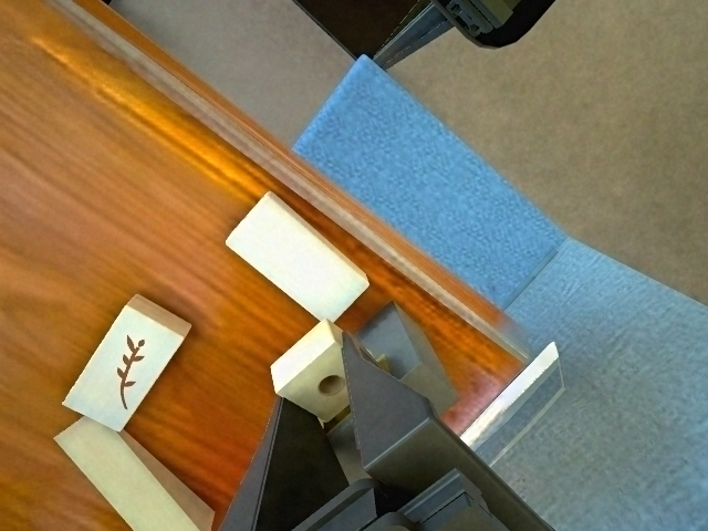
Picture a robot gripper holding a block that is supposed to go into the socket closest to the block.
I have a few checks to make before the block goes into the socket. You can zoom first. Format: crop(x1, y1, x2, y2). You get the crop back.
crop(290, 290, 480, 480)
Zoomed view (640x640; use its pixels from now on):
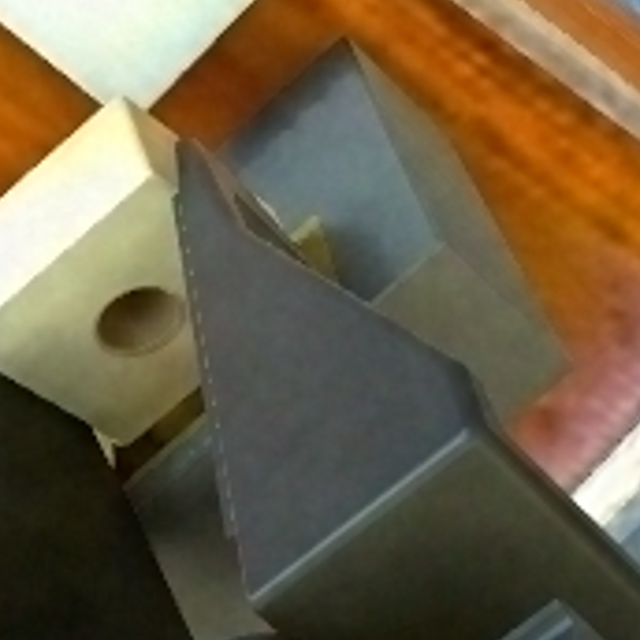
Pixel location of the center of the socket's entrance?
[208, 361]
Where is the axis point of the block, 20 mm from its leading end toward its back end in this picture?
[94, 255]
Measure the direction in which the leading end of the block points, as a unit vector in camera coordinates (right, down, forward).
[0.62, 0.56, 0.55]
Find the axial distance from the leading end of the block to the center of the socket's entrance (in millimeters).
3.5
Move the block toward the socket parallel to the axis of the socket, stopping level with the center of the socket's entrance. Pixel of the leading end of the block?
[222, 344]
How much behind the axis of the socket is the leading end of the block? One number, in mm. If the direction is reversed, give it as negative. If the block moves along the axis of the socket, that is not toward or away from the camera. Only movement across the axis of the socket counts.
0.0
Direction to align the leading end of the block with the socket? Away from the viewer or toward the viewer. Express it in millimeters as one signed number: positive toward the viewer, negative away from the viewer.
0.0
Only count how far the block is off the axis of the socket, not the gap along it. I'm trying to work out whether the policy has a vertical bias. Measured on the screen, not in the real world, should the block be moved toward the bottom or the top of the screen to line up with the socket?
Bottom
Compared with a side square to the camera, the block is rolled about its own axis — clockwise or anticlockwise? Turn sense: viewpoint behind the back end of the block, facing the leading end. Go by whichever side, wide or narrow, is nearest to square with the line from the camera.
clockwise
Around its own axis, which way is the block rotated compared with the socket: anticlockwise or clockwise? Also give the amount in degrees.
1° clockwise
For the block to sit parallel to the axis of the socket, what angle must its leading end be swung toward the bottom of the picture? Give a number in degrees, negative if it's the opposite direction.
6
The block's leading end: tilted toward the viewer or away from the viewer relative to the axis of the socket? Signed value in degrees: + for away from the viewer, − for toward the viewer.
16
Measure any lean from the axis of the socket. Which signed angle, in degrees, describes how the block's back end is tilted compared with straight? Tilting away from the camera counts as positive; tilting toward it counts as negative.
-16°
